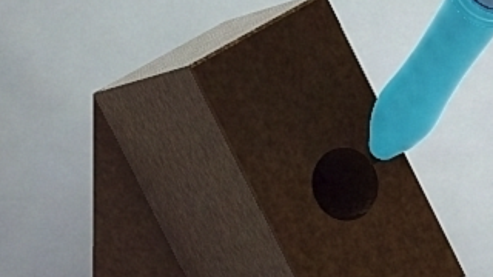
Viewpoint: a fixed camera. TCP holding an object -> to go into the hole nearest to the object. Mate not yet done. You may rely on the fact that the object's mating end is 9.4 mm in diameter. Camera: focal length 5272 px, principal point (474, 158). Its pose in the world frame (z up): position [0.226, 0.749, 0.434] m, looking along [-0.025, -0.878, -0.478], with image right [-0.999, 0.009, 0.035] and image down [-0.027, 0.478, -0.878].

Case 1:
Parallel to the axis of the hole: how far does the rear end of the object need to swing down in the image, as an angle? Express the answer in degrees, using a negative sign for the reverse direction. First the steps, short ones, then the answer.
Leading end at (371, 163)
30 mm back along its center line: (435, 67)
If it were straight, that would be at (462, 142)
The difference has a component of 79.0 px up in the image
At about 6.86 px/mm, that's 79.0 / 6.86 = 11.5 mm
Its rear end leans asin(11.5 / 30) = 23° that way, so its leading end points down in the image
Answer: +23

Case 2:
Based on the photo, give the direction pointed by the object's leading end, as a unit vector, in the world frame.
[0.30, -0.50, -0.81]

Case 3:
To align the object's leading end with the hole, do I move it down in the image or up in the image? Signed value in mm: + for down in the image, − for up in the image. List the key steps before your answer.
Leading end at (371, 163), hole at (345, 184)
Gap along the axis ≈ 10.8 mm
Pushed straight in, it lands at (339, 171)
Its miss has a component of 13.9 px up in the image
Scale that way ≈ 6.56 px/mm
Offset = 13.9 / 6.56 = 2.1 mm
Answer: +2.1

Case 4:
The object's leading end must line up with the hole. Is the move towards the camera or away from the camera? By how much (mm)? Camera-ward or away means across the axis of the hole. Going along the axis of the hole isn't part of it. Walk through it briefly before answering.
Leading end at (371, 163), hole at (345, 184)
Gap along the axis ≈ 10.8 mm
Pushed straight in, it lands at (339, 171)
Its miss has a component of 2.3 px towards the camera
Scale that way ≈ 5.87 px/mm
Offset = 2.3 / 5.87 = 0.4 mm
Answer: 0.4 mm away

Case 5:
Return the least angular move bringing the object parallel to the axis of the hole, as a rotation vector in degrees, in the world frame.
[-19, -12, 0]

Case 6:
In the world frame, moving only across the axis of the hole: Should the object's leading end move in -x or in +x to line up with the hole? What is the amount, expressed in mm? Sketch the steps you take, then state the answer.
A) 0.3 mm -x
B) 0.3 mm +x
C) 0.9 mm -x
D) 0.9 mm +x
Move down in the image ≈ 2.1 mm, along [-0.25, 0.47, -0.85]
Move away from the camera ≈ 0.4 mm, along [-0.87, -0.50, -0.02]
x: 2.1 × -0.25 + 0.4 × -0.87 = -0.9 mm
Answer: C

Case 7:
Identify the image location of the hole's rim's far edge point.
(377, 176)

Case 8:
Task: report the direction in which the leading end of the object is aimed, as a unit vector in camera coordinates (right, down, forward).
[-0.33, 0.47, 0.82]
